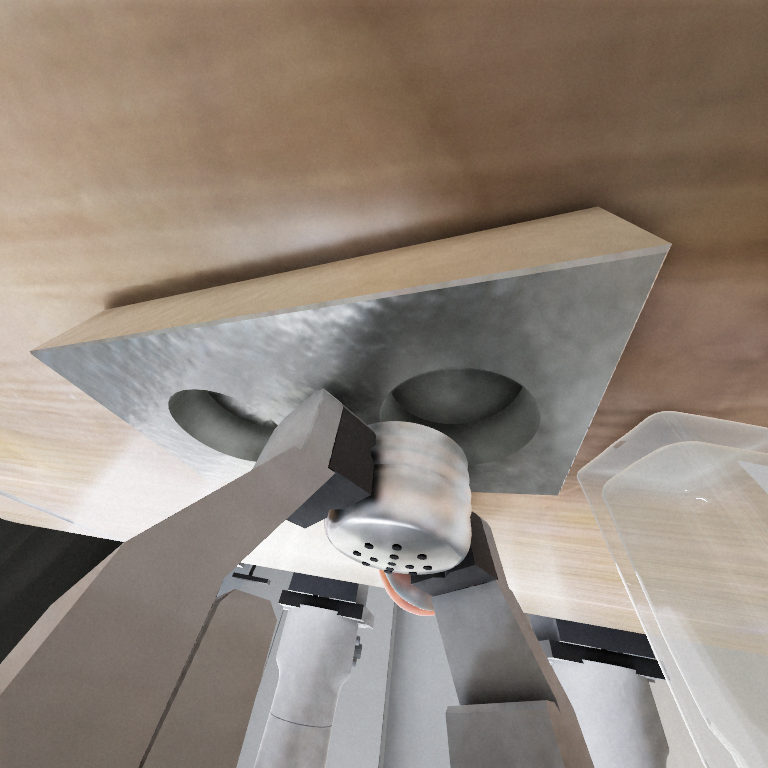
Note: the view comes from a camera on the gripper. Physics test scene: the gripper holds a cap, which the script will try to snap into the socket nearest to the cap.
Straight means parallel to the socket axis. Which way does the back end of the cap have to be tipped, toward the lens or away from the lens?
Away from the lens
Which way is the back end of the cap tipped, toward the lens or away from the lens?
Toward the lens
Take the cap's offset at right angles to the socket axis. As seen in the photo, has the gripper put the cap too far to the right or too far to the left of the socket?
It has put it too far to the left.
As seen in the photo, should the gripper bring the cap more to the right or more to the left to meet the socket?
It should bring it more to the right.
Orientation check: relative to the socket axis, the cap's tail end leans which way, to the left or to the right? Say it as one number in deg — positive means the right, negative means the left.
0.7
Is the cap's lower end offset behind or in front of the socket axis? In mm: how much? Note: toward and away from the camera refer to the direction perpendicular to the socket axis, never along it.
behind, 14.8 mm
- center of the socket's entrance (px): (454, 426)
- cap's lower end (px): (402, 464)
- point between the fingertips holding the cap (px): (394, 470)
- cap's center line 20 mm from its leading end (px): (393, 549)
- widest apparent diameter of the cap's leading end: 127 px
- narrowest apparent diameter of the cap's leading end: 74 px
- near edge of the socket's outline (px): (463, 367)
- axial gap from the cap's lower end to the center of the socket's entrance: 2.2 mm
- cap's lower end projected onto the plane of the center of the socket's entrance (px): (403, 457)
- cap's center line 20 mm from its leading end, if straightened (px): (392, 552)
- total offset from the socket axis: 19.0 mm
